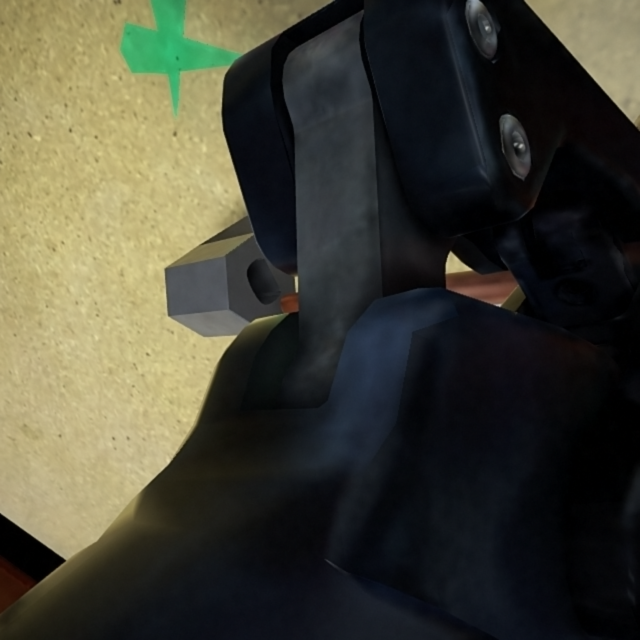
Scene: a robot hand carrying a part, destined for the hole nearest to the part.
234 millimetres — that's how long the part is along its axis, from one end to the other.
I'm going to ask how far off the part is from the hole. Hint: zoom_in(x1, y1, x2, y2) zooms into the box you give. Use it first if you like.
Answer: zoom_in(200, 220, 360, 380)
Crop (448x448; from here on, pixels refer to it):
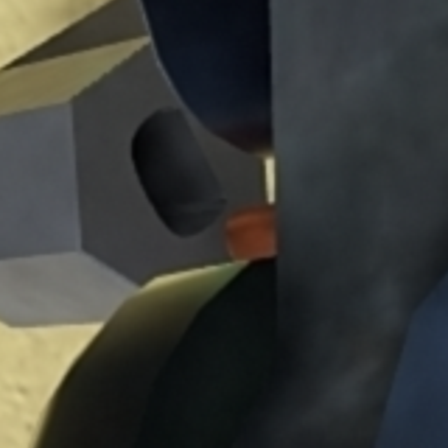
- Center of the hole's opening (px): [175, 174]
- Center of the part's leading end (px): [236, 251]
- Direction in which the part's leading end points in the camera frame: [-0.62, 0.05, 0.78]
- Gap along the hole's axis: 3 mm
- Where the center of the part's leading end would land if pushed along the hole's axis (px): [224, 252]
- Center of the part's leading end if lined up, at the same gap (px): [188, 173]
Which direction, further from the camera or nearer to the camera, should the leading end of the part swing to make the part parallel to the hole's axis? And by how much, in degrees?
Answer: Nearer, 5.6 degrees
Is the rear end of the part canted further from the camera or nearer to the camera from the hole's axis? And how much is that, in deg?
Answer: Nearer, 5.6 degrees
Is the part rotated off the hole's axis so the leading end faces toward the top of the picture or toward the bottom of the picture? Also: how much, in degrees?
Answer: Down, 0.5 degrees
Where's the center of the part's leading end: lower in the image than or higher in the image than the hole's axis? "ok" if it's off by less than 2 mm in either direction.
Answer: Lower
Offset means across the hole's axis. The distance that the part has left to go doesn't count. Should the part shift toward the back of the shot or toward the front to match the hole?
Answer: Toward the front
